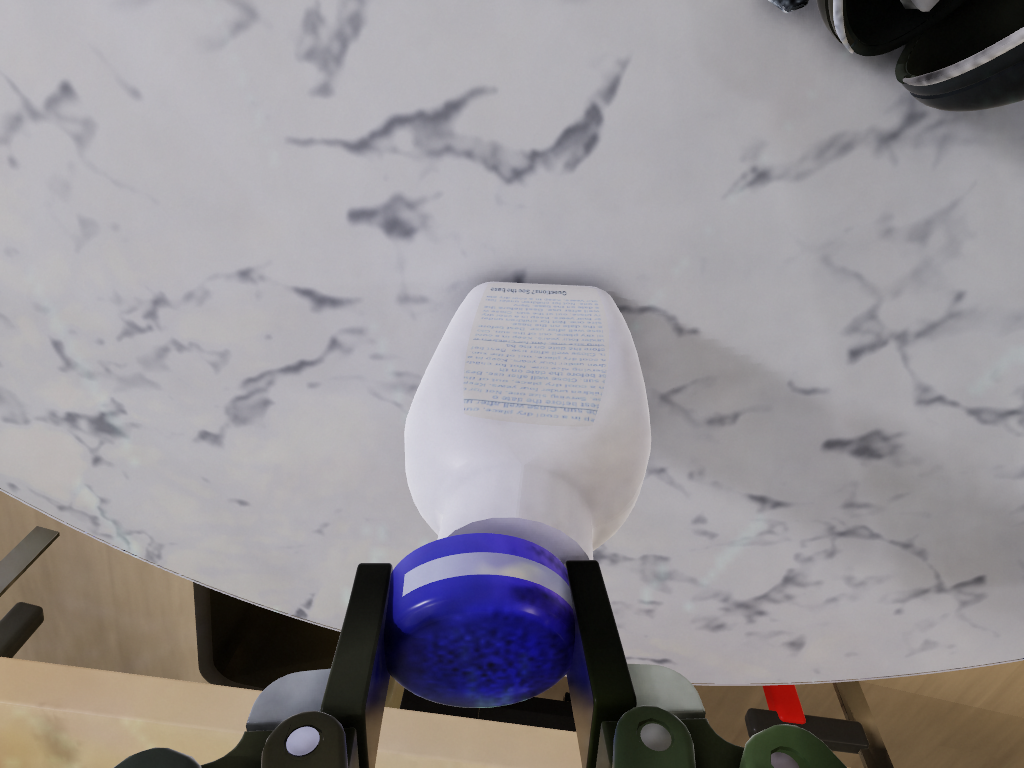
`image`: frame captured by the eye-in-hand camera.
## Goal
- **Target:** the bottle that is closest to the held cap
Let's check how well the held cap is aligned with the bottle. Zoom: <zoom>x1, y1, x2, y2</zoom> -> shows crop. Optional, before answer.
<zoom>320, 350, 700, 730</zoom>
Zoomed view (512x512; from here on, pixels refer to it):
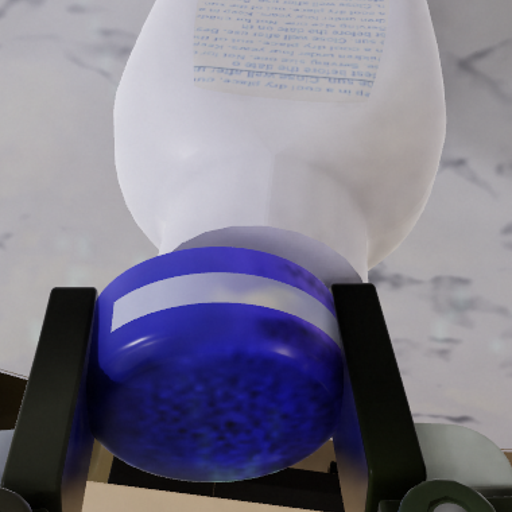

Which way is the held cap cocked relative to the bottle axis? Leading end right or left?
Left

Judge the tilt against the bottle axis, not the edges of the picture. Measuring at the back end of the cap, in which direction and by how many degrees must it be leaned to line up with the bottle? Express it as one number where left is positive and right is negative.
+7°

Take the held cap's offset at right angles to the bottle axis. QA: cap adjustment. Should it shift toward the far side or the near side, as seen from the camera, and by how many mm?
Near side, 0.9 mm

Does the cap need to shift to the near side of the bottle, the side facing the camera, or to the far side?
near

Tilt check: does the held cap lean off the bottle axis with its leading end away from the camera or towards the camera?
Towards

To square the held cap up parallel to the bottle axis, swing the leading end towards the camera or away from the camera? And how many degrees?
Away, 5 degrees
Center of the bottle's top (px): x=258, y=309
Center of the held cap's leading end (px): x=215, y=327
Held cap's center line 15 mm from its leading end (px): x=215, y=414
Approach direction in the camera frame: [0.07, -0.50, 0.87]
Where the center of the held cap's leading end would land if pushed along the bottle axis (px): x=218, y=308
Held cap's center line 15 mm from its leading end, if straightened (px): x=203, y=407
